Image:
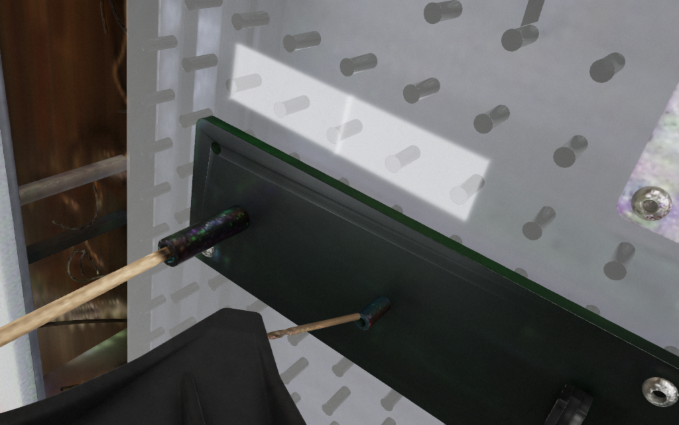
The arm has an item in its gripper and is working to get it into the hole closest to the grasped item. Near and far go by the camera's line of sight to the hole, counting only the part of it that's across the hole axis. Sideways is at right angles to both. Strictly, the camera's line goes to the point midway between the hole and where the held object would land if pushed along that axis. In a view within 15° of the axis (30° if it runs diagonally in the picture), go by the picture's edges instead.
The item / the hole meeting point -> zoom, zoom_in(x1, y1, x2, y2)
zoom_in(280, 280, 400, 400)
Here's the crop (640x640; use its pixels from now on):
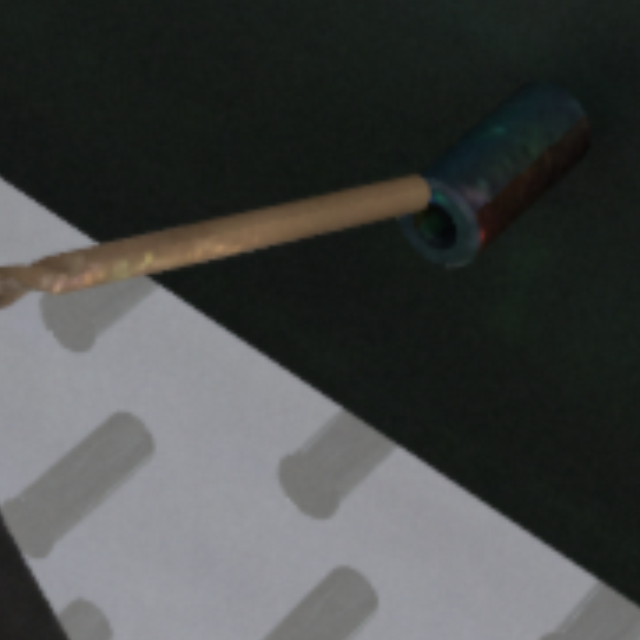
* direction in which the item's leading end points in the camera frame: [0.72, -0.04, 0.69]
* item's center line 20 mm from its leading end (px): [183, 246]
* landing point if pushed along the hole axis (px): [434, 179]
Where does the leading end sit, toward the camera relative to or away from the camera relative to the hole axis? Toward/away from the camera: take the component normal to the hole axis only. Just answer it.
toward
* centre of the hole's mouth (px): [435, 225]
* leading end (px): [419, 192]
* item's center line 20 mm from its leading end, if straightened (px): [234, 352]
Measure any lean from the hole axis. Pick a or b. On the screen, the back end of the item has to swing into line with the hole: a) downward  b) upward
a
